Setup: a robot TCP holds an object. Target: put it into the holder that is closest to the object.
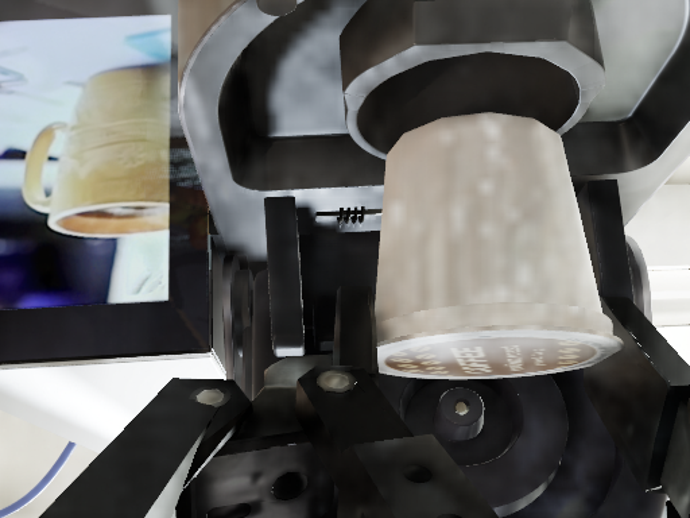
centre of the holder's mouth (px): [466, 113]
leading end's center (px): [473, 151]
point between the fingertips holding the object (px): [474, 332]
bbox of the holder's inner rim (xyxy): [357, 50, 578, 162]
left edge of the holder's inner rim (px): [359, 131]
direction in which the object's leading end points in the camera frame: [-0.02, -0.95, 0.30]
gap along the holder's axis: 6.9 mm
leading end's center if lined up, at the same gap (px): [470, 142]

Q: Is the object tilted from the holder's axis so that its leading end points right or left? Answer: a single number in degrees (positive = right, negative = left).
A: 3

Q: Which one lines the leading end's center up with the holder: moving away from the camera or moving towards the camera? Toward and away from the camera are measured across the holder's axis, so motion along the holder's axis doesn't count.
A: towards

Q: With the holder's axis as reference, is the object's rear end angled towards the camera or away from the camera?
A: away

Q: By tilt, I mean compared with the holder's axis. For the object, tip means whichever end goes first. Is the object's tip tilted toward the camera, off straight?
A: Yes.
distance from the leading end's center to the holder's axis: 4.4 mm
